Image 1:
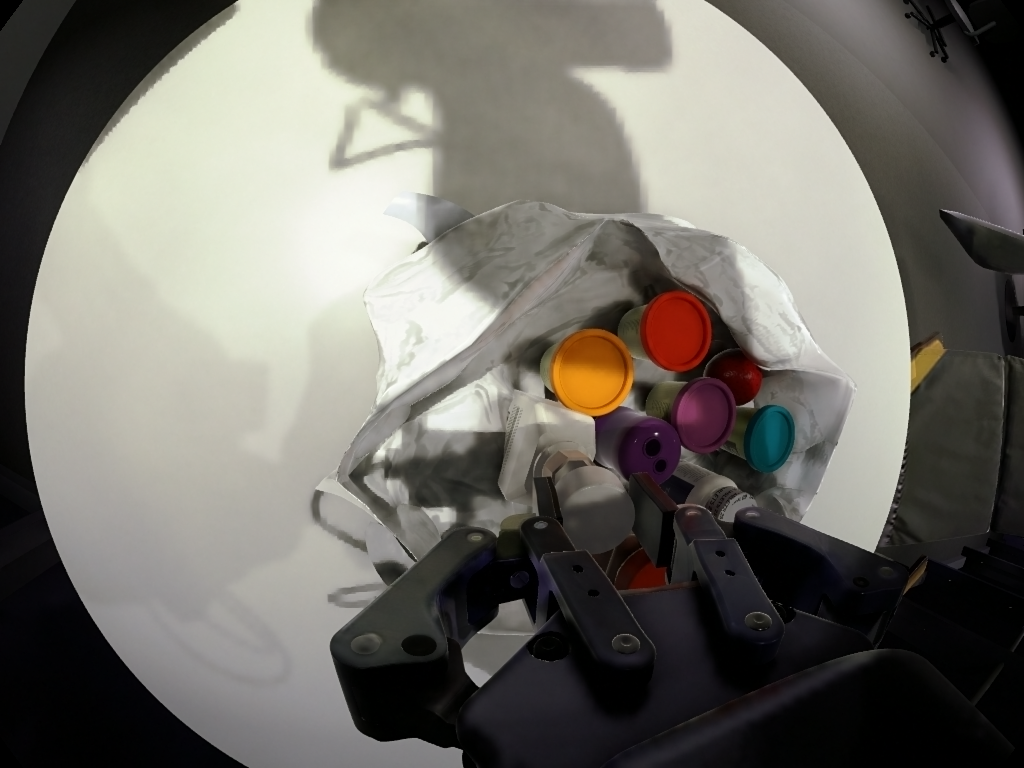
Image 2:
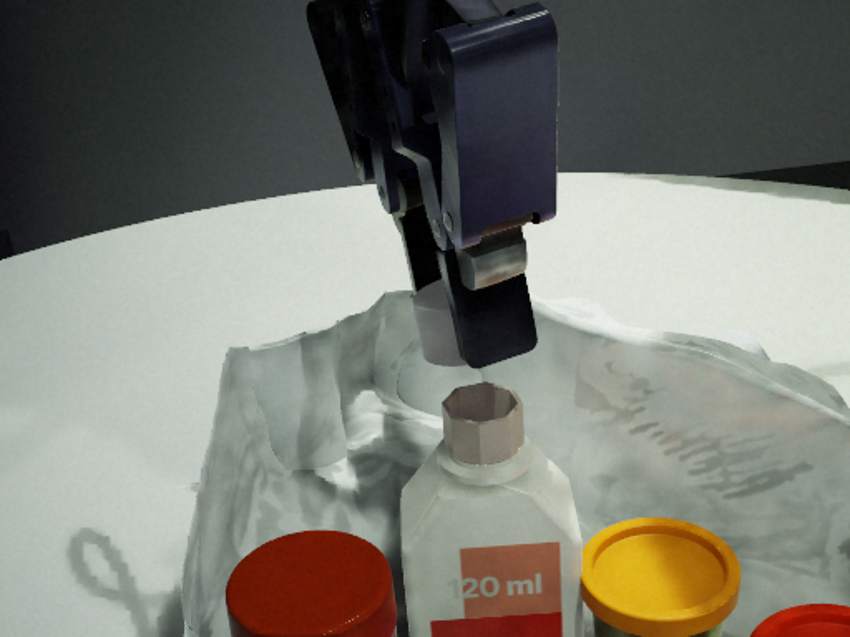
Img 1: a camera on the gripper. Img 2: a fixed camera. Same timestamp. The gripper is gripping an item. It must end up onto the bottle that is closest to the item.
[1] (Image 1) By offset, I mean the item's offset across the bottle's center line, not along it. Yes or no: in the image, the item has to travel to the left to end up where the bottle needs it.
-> No
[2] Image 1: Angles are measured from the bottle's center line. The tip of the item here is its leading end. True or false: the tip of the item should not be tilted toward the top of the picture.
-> True
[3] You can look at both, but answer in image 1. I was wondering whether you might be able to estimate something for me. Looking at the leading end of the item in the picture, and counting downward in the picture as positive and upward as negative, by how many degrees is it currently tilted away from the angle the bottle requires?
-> -5°
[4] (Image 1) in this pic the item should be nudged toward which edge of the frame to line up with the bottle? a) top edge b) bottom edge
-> a
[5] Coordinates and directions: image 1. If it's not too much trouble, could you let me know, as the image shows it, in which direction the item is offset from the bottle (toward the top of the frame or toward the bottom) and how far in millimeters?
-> Toward the bottom of the frame, 1 mm
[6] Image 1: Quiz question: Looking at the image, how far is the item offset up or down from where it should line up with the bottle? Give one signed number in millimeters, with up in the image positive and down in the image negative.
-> -1 mm
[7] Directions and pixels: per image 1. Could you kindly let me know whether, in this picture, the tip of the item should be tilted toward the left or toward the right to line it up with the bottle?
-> The tip should be tilted toward the left.
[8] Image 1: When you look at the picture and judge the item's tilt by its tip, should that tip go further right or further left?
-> The tip should go further left.
